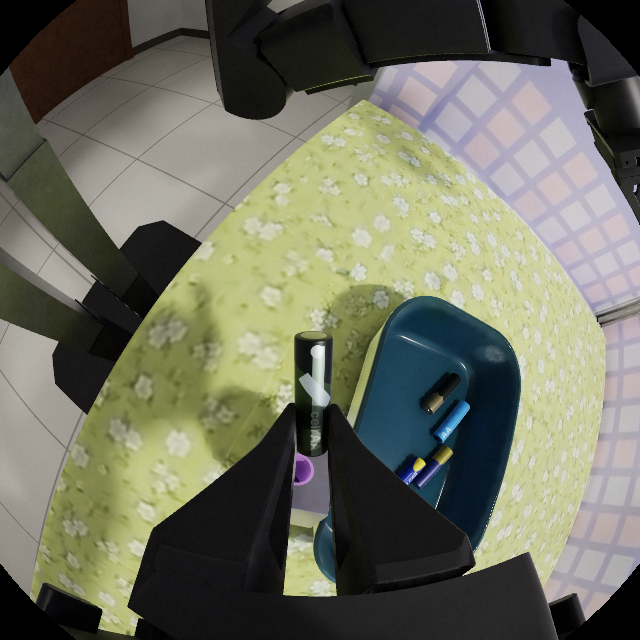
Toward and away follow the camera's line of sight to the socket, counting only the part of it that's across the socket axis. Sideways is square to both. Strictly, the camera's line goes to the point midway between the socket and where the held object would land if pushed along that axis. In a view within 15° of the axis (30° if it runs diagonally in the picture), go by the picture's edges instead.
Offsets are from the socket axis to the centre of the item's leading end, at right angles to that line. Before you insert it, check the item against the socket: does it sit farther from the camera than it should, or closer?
Closer
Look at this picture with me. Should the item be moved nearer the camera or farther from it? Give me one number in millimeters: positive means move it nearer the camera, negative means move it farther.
-5 mm
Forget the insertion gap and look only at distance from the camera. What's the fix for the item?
Move it away from the camera.
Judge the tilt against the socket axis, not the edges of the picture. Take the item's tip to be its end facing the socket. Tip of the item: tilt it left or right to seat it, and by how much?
Left by 21°
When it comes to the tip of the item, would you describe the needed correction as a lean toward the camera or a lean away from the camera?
Away
